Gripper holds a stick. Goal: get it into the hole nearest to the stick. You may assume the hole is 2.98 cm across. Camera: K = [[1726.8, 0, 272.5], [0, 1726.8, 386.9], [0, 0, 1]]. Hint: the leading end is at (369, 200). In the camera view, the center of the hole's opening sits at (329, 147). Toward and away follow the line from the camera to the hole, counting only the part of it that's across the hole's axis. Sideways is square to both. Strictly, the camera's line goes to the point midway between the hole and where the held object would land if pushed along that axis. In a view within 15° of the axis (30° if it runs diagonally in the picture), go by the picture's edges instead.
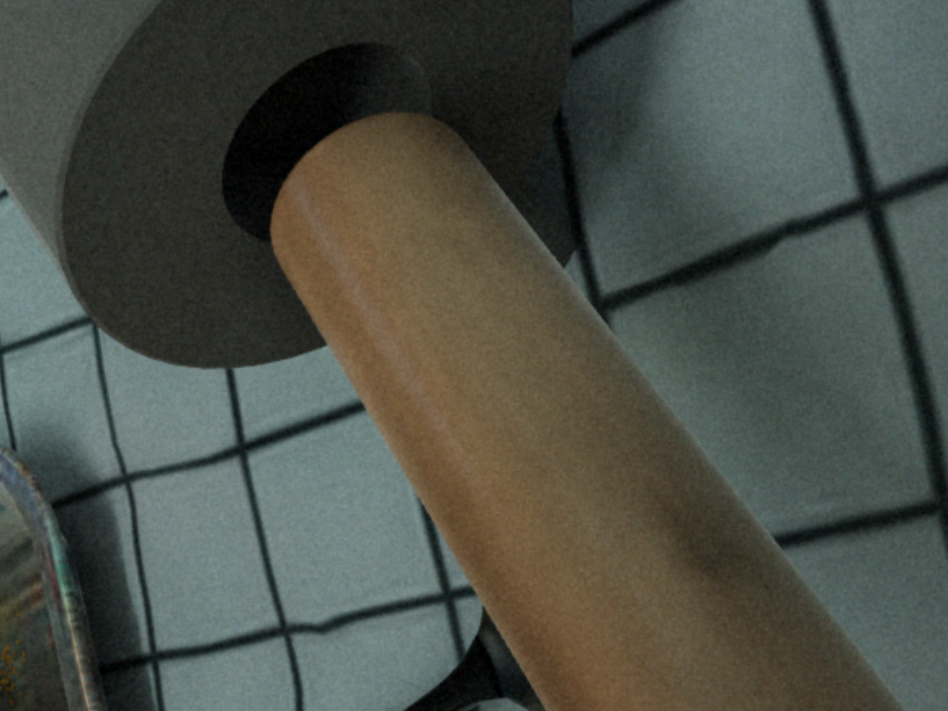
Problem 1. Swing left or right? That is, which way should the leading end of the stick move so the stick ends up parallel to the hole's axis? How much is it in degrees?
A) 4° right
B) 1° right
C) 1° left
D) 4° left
D
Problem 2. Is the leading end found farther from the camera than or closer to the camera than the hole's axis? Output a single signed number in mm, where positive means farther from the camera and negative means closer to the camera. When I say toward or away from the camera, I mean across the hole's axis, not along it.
4
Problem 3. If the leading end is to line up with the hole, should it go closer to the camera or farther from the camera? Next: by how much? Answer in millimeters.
4 mm closer
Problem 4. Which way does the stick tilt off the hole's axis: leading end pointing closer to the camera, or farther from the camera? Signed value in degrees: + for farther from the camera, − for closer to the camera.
6
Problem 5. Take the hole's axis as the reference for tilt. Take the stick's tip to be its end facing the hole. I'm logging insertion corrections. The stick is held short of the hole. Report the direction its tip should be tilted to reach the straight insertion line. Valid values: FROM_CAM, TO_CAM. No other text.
TO_CAM
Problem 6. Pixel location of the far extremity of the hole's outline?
(378, 205)
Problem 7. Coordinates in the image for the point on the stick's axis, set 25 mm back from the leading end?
(455, 327)
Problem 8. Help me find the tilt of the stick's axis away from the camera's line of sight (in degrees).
44
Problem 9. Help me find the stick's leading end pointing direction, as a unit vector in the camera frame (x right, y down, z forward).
[-0.36, -0.65, 0.67]
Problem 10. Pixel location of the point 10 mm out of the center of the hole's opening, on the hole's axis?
(369, 194)
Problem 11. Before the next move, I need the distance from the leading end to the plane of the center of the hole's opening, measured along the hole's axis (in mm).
7
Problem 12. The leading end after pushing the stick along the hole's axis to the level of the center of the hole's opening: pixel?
(340, 167)
